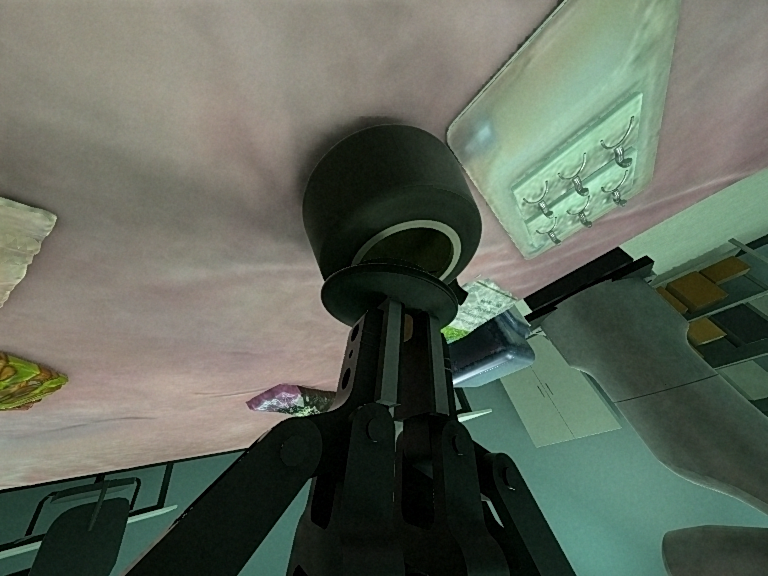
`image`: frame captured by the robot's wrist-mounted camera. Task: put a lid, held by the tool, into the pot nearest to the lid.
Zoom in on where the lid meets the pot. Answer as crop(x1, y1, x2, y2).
crop(260, 100, 540, 380)
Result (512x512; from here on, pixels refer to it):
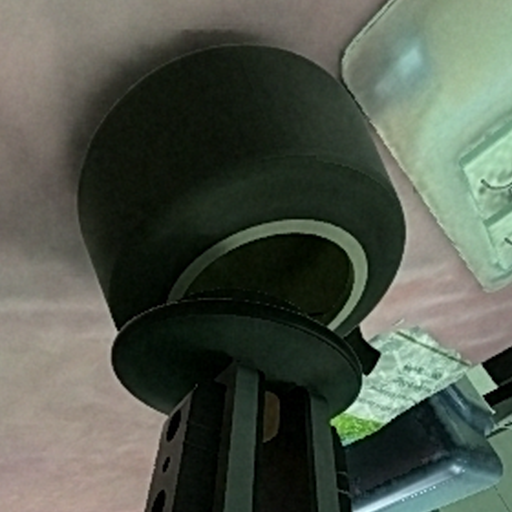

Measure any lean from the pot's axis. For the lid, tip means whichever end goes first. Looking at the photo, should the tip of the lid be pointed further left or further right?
It should be pointed further left.

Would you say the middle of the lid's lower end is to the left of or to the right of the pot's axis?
Left

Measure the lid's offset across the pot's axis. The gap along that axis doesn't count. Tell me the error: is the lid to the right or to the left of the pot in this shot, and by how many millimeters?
To the left, 10.4 millimeters

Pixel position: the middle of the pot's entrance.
(267, 307)

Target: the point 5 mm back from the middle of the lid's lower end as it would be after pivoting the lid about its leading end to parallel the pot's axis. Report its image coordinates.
(243, 356)

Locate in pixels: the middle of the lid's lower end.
(238, 341)

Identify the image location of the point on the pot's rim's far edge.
(281, 353)

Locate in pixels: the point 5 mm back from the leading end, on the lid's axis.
(236, 357)

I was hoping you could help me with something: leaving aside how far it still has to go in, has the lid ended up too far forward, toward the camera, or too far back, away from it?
forward

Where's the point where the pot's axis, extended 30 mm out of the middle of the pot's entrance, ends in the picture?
(304, 399)

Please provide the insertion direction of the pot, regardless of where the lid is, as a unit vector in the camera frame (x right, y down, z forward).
[-0.24, -0.78, 0.58]

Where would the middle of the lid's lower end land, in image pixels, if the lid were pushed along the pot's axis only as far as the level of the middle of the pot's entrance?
(229, 313)
